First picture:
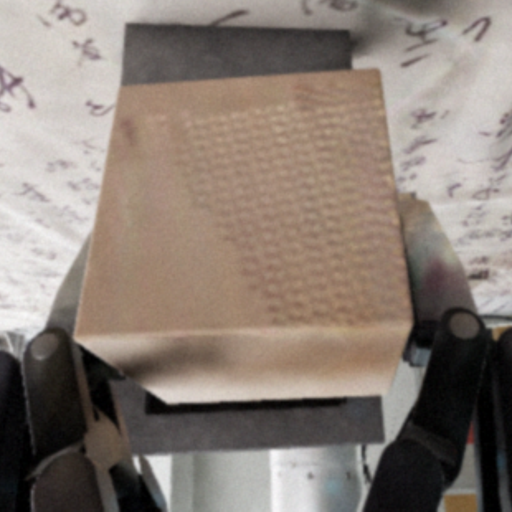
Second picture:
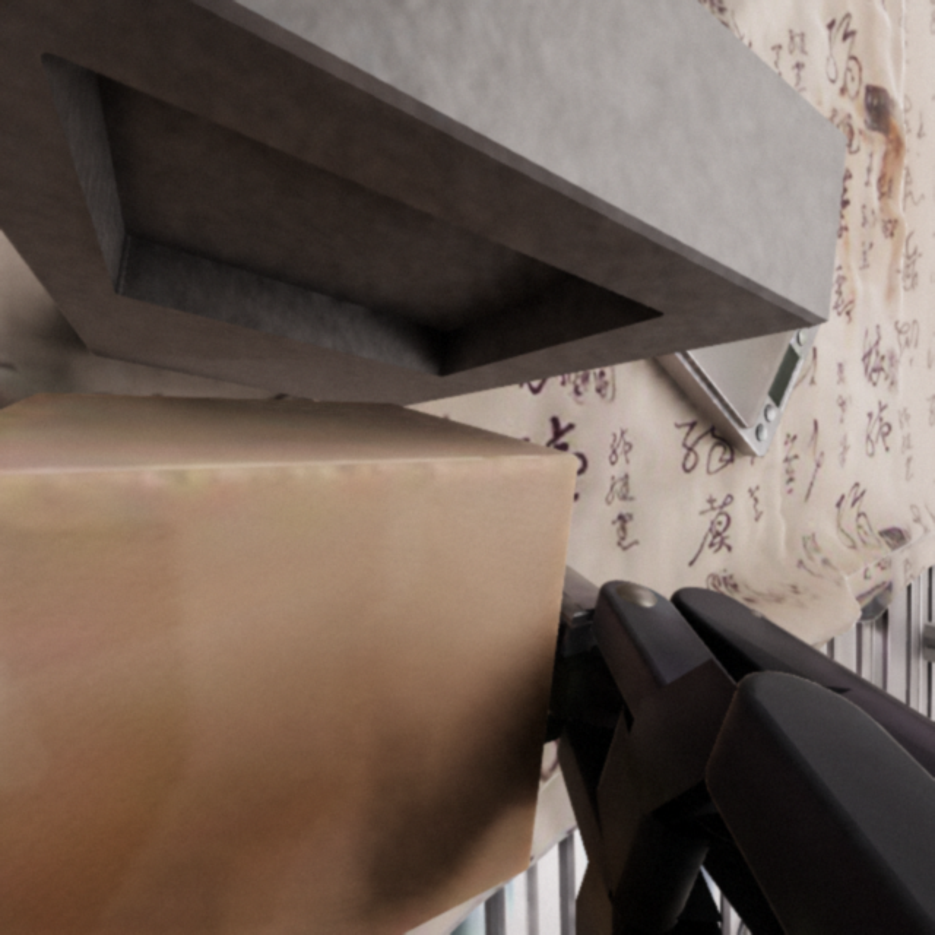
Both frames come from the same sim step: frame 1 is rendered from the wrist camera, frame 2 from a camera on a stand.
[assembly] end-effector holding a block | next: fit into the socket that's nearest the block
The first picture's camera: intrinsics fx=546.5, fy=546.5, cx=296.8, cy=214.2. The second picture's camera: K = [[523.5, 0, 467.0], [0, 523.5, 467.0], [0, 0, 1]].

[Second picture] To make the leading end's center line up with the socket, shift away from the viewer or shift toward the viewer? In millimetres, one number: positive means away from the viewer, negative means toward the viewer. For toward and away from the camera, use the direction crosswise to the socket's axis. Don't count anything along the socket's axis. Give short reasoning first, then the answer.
Leading end at [269, 418], socket at [350, 303]
Gap along the axis ≈ 18.4 mm
Pushed straight in, it lands at [289, 287]
Its miss has a component of 1.0 px toward the viewer
Scale that way ≈ 2.27 px/mm
Offset = 1.0 / 2.27 = 0.4 mm
So: 0.4
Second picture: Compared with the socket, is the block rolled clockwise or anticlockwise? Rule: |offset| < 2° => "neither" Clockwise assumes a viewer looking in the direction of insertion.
neither
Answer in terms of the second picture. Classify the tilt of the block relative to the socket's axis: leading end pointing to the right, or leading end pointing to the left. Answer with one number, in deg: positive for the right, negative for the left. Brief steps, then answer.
Leading end at [269, 418]
50 mm back along its center line: [269, 739]
If it were straight, that would be at [213, 792]
The difference has a component of 46.8 px to the right
At about 7.48 px/mm, that's 46.8 / 7.48 = 6.3 mm
Its tail end leans asin(6.3 / 50) = 7° that way, so its leading end points to the left
So: -7
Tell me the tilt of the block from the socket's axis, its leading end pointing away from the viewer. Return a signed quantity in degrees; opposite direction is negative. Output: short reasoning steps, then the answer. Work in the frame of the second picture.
If it were straight, the block would be seen about 85° from end-on
It's seen about 97° from end-on
Its tail end leans 97 - 85 = 12° away from the viewer, so its leading end points toward the viewer
So: -12
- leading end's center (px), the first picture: [276, 294]
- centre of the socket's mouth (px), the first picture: [246, 310]
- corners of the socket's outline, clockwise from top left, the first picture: [153, 221], [334, 219], [347, 406], [144, 415]
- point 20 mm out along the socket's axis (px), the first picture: [247, 298]
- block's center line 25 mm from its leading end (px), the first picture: [265, 258]
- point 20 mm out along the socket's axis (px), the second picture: [330, 440]
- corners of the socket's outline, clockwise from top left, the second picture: [36, 46], [668, 314], [441, 377], [115, 294]
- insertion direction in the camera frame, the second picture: [0.13, -0.99, 0.05]
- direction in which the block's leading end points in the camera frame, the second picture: [0.08, -0.98, -0.20]
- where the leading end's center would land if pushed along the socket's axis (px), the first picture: [272, 305]
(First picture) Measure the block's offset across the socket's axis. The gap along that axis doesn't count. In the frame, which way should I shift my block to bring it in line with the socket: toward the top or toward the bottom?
bottom
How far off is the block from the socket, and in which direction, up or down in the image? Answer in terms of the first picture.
1.7 mm up
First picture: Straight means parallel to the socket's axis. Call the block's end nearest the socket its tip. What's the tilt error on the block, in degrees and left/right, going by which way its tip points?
10° right
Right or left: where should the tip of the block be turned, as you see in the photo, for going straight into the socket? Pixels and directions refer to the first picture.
left
